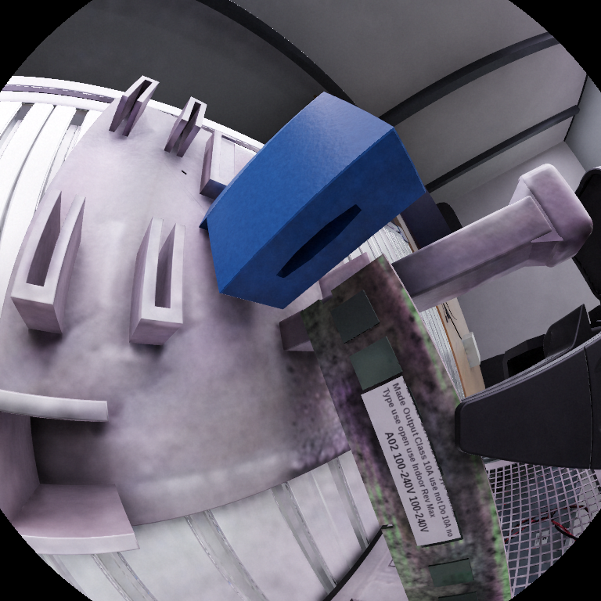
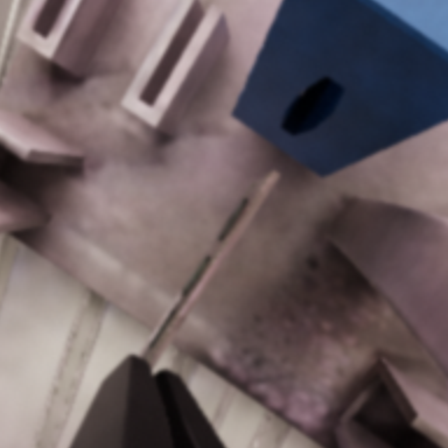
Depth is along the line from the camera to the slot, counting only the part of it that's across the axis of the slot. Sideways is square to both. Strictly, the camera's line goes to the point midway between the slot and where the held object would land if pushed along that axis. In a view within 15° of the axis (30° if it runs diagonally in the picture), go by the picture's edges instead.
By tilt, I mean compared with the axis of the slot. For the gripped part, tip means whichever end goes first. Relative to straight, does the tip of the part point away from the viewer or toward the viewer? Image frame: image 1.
toward

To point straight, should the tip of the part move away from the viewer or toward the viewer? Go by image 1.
away

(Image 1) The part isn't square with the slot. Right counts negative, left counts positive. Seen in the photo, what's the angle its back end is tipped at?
3°

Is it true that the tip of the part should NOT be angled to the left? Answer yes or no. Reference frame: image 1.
no
